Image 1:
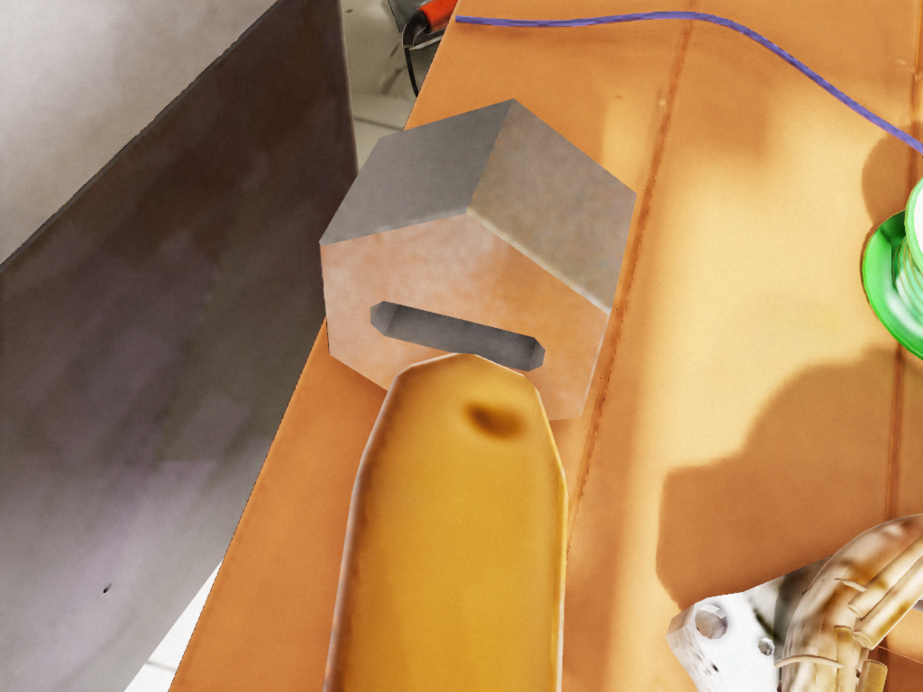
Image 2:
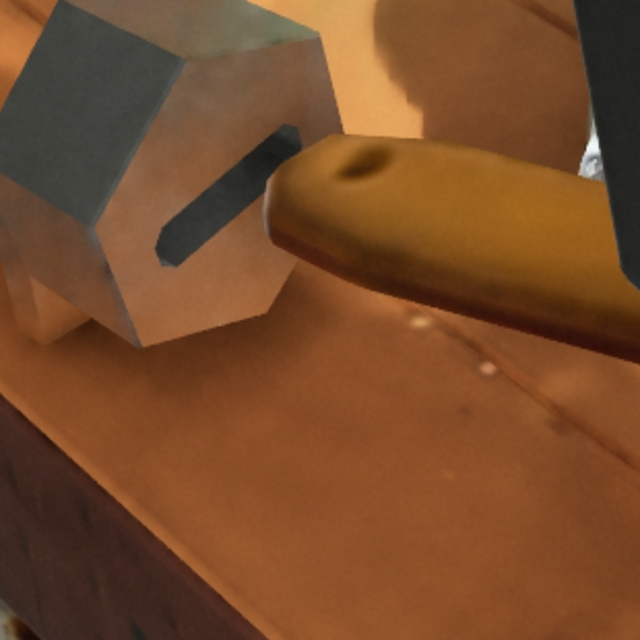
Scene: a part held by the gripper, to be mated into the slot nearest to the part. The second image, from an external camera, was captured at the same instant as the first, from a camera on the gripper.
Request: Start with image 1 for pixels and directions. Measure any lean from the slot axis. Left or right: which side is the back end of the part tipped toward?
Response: Right
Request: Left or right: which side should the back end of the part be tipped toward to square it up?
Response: Left
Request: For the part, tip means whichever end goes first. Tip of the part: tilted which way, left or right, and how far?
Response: 9° to the left
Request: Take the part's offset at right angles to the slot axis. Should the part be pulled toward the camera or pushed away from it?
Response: pushed
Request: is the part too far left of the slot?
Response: no
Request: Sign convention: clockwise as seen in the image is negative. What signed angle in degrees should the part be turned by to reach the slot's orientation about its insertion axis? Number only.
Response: 10
